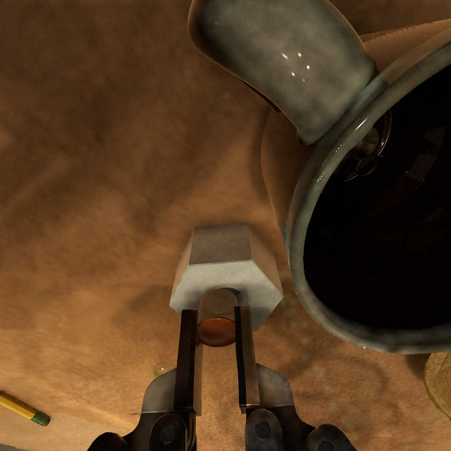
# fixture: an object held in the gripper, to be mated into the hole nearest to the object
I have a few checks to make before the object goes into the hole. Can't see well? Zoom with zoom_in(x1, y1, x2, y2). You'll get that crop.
zoom_in(170, 250, 270, 350)
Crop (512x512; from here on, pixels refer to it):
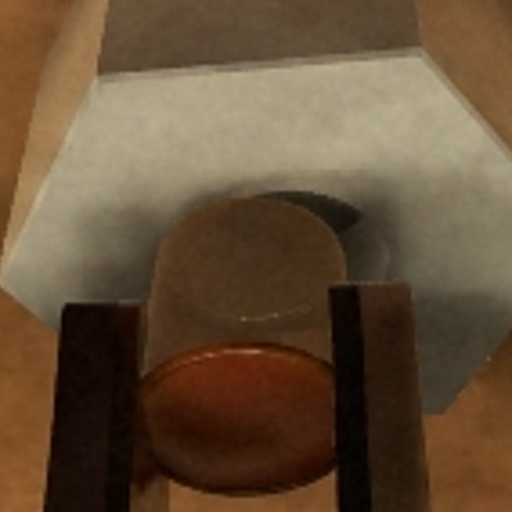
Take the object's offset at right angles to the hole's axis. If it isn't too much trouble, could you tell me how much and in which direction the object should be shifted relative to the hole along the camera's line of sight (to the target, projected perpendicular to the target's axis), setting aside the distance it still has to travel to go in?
2.5 mm away from the camera
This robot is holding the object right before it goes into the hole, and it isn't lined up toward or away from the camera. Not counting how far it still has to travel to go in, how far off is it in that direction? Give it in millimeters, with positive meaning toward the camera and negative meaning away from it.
+2.5 mm
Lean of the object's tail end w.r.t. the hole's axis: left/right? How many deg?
1° left
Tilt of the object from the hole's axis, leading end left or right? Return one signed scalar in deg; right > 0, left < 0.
1
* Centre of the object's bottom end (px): (250, 258)
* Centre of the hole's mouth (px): (287, 264)
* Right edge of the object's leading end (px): (345, 259)
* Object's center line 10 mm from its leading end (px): (247, 343)
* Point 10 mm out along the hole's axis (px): (288, 346)
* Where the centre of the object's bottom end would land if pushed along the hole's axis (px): (251, 245)
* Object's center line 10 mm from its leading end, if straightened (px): (249, 342)
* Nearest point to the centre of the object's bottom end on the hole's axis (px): (287, 277)
